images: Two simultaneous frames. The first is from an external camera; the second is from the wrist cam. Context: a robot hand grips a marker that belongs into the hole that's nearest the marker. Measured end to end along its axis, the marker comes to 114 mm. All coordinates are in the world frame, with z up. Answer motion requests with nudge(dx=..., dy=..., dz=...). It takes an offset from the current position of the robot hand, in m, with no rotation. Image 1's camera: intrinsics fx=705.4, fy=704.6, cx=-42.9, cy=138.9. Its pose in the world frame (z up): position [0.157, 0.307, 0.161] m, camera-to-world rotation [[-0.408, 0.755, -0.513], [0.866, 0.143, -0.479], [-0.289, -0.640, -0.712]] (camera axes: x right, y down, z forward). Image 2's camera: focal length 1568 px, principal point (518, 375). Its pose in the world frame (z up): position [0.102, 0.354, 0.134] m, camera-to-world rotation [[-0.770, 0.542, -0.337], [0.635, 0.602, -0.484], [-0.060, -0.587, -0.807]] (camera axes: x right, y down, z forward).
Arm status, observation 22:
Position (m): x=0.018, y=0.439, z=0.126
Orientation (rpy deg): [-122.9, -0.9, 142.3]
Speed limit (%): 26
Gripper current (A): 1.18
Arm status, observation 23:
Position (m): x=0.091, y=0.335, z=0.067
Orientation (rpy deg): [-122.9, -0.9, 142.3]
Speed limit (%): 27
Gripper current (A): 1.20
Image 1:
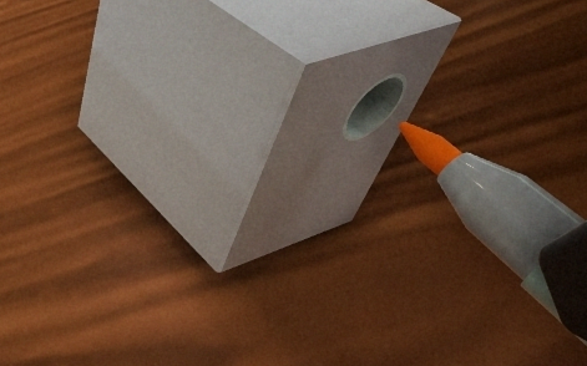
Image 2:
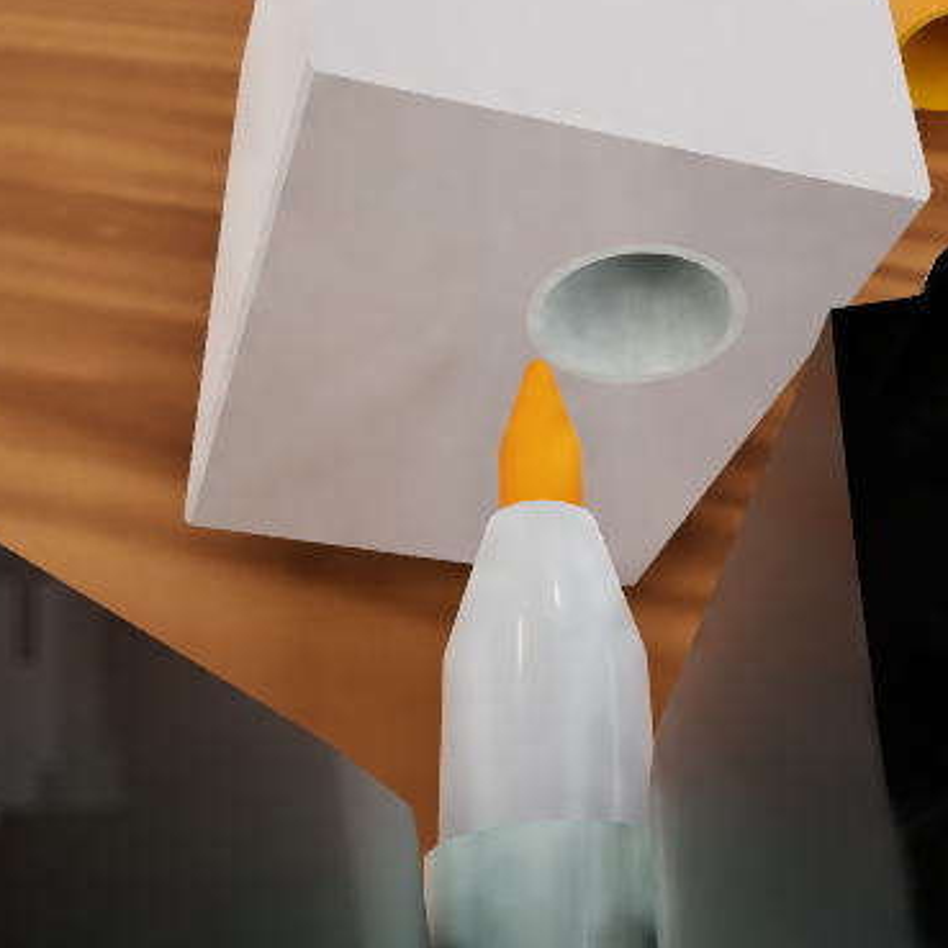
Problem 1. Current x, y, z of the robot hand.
x=0.091, y=0.335, z=0.067

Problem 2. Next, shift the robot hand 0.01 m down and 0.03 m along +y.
nudge(dx=0.000, dy=0.030, dz=-0.010)

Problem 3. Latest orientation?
[-122.9, -0.9, 142.3]

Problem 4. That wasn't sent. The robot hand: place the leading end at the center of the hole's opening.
nudge(dx=-0.010, dy=-0.003, dz=-0.008)

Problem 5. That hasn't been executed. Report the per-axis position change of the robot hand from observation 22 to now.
x=0.073, y=-0.104, z=-0.059
